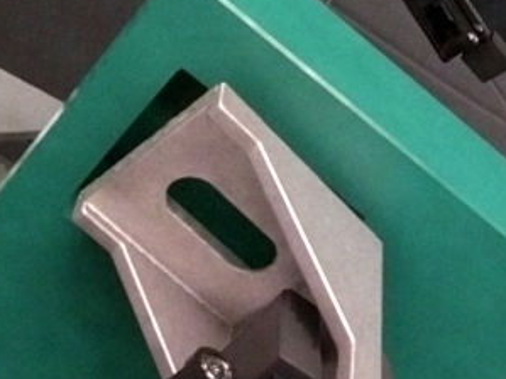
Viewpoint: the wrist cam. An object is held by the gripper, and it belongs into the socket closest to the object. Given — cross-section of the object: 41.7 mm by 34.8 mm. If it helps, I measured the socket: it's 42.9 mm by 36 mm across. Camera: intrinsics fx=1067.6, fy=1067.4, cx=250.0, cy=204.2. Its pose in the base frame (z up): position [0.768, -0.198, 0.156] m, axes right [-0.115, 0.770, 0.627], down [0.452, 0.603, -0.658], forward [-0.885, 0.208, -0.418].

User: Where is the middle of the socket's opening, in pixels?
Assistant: (215, 217)

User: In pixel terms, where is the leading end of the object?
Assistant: (235, 212)

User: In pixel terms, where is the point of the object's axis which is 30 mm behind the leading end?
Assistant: (208, 333)

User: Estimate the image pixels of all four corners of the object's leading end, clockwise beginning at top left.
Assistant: (142, 155), (175, 129), (322, 265), (289, 287)

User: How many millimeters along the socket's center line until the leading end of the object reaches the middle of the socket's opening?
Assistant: 3.2 mm

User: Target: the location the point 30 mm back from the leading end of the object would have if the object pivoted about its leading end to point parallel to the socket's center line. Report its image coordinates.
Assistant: (208, 307)

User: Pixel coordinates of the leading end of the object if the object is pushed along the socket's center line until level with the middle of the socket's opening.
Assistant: (237, 203)

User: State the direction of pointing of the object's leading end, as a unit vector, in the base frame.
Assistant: [-0.99, -0.10, 0.13]

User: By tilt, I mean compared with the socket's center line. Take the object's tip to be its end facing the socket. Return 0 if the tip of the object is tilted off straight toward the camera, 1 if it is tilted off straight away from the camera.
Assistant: 0

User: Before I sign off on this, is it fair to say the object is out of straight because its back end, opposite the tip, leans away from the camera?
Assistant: Yes

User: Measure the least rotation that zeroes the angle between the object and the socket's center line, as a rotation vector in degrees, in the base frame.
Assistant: [0, -7, -5]

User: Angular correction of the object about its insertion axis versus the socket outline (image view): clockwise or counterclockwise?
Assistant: counterclockwise

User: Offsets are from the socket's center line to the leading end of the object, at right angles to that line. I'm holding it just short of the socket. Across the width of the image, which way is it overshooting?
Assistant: To the right.

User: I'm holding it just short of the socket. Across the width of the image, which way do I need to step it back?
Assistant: To the left.

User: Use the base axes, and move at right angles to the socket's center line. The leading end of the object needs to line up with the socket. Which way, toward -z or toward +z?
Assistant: -z

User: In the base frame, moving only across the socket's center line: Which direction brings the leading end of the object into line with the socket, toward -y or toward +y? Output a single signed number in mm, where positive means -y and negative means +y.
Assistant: 1.2

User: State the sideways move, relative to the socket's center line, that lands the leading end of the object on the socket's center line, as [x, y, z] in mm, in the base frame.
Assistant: [0.0, -1.2, -4.8]

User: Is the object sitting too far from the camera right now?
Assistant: No
